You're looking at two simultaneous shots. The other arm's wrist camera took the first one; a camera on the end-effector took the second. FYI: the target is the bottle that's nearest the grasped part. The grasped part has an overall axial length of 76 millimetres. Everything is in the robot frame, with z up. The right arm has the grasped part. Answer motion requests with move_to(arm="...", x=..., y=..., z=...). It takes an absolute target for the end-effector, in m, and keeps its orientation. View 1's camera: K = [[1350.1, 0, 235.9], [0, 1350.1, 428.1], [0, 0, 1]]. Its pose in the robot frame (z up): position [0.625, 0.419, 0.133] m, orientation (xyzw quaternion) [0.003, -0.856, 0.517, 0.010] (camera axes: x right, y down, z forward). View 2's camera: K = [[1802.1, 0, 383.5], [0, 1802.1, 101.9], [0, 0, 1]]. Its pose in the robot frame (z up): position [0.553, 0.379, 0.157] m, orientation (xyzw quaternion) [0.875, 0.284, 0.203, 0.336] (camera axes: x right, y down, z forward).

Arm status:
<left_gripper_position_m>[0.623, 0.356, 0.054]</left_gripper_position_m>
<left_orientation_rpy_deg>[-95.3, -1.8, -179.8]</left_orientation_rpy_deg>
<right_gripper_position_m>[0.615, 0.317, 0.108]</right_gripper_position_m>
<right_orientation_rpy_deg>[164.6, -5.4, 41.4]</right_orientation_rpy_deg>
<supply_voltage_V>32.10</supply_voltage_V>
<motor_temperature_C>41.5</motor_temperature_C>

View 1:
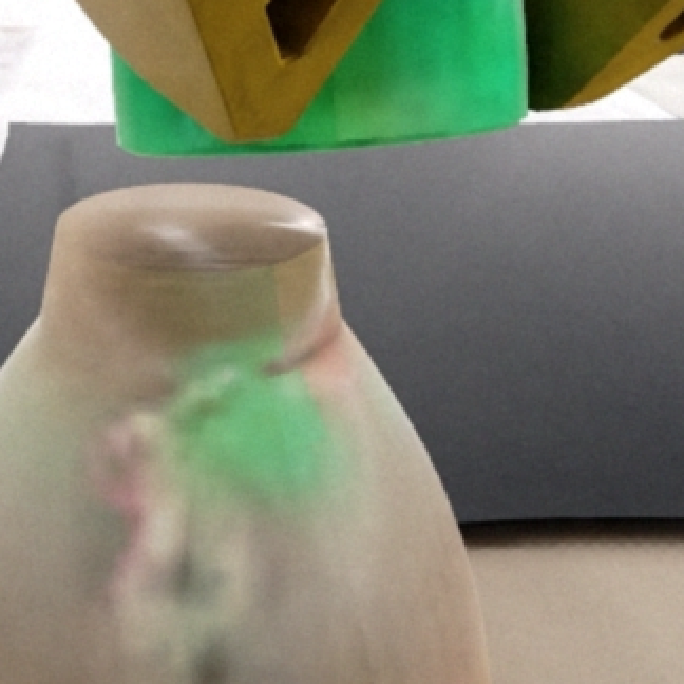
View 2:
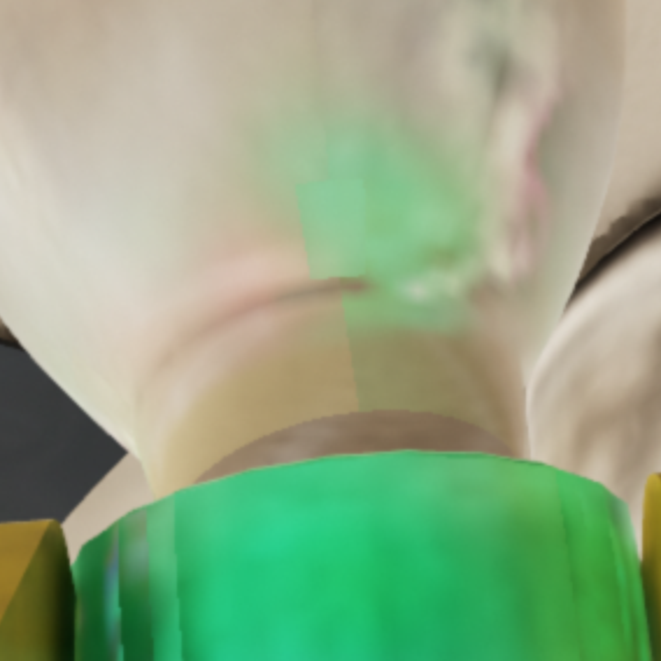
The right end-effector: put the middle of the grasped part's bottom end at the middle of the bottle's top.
move_to(arm="right", x=0.625, y=0.307, z=0.097)
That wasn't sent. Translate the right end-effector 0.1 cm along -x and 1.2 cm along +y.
move_to(arm="right", x=0.614, y=0.329, z=0.108)
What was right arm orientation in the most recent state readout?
[164.6, -5.4, 41.4]
